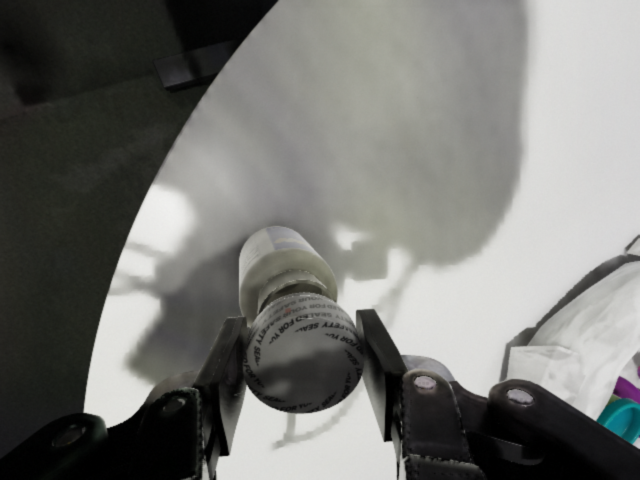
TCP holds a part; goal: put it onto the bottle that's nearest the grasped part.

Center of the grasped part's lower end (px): (303, 335)
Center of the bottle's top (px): (299, 319)
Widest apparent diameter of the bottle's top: 84 px
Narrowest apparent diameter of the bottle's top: 73 px
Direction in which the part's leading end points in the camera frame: [-0.07, -0.34, 0.94]
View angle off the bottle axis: 30 degrees
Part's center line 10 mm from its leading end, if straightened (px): (309, 350)
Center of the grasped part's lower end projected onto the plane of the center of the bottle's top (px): (299, 325)
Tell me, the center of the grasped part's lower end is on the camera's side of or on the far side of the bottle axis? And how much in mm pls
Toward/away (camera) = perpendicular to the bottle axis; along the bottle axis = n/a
3 mm to the far side
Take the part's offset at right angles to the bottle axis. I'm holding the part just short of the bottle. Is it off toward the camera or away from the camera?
It's off away from the camera.
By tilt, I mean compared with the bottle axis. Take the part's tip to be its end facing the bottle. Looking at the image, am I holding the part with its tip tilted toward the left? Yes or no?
No
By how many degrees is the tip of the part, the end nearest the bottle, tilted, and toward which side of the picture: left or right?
12° to the right
